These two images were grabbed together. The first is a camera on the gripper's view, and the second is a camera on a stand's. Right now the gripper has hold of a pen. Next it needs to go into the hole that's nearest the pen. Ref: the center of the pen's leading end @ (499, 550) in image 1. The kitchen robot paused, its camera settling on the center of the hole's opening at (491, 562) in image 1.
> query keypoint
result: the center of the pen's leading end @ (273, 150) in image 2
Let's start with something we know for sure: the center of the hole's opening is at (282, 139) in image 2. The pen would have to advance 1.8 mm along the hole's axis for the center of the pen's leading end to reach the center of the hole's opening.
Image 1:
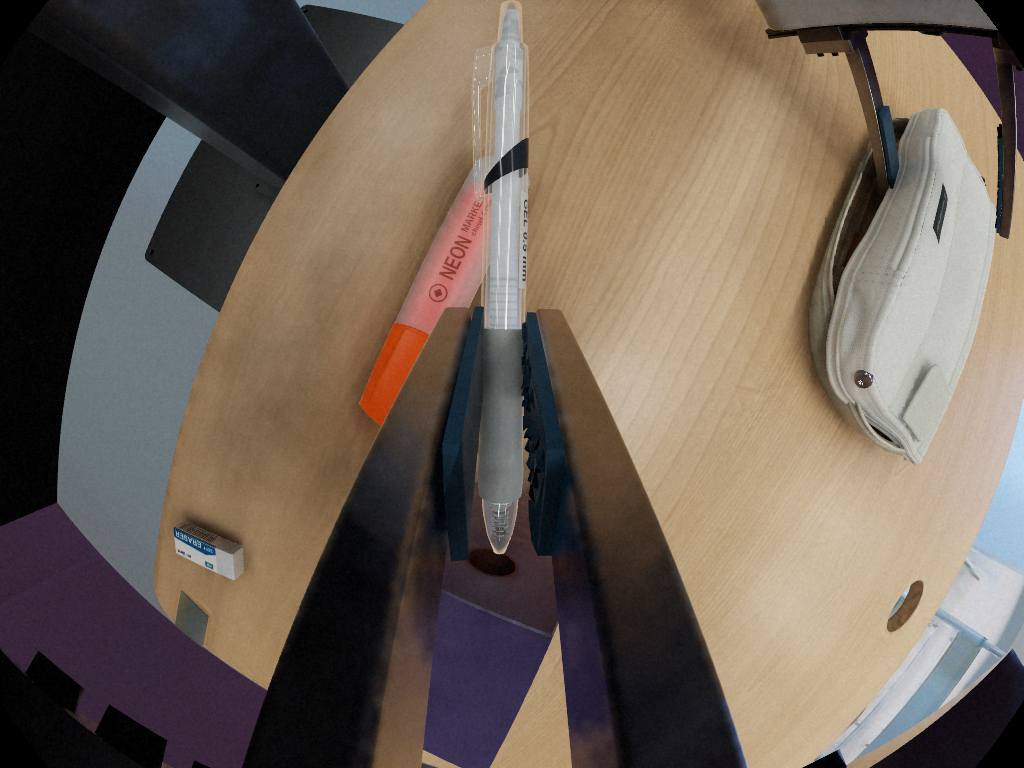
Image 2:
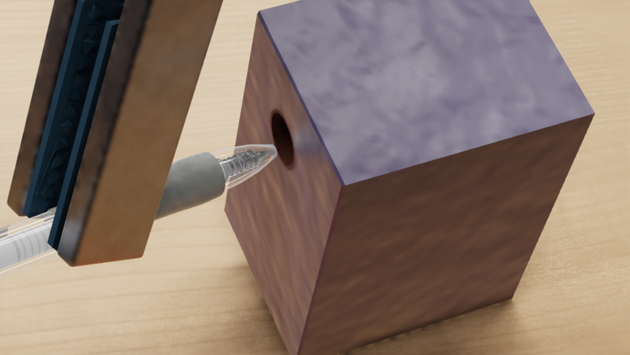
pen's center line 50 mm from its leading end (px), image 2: (91, 219)
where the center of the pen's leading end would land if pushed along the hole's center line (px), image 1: (497, 556)
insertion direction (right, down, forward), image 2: [0.91, -0.26, 0.32]

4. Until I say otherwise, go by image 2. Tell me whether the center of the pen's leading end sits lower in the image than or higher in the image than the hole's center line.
lower

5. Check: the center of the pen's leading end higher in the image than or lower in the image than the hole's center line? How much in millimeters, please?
lower, 1.9 mm
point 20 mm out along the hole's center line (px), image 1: (511, 494)
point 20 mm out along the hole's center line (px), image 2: (202, 161)
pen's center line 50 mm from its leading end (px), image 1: (501, 366)

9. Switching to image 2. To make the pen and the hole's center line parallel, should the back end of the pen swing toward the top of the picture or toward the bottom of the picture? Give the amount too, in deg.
up, 4 degrees

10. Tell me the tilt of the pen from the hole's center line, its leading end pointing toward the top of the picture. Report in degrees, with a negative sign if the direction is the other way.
4
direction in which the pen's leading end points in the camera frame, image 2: [0.78, -0.31, 0.55]

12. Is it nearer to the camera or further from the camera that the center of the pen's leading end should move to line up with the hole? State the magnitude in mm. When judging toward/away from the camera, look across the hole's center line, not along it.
nearer, 3.7 mm

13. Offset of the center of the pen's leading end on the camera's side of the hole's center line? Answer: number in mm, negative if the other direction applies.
-3.7

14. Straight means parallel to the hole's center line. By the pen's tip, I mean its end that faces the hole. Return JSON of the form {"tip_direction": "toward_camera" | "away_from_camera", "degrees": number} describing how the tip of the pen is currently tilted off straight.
{"tip_direction": "away_from_camera", "degrees": 15}

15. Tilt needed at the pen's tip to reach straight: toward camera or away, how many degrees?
Toward, 15°
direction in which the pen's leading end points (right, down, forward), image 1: [-0.02, 0.98, 0.20]
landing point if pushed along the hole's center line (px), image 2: (280, 148)
